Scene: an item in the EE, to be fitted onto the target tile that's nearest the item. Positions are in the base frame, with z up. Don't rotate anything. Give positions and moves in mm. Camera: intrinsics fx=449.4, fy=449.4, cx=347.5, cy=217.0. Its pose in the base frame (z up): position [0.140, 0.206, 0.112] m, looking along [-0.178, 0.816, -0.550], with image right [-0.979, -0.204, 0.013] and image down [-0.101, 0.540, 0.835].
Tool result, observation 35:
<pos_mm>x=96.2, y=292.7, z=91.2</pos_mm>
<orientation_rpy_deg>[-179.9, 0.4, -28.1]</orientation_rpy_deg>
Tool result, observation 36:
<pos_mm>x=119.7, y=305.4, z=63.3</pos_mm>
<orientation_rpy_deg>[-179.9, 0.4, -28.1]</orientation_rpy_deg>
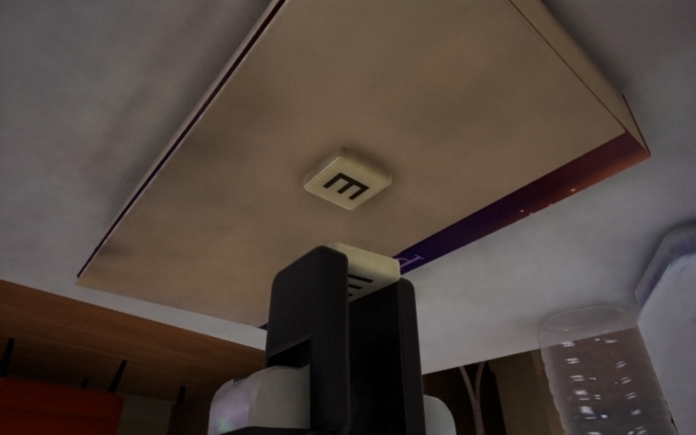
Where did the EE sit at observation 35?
x=96.2, y=292.7, z=91.2

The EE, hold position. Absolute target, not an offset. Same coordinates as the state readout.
x=119.7, y=305.4, z=63.3

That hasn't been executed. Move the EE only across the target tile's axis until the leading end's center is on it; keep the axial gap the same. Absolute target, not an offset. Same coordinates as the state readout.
x=118.8, y=308.7, z=63.3
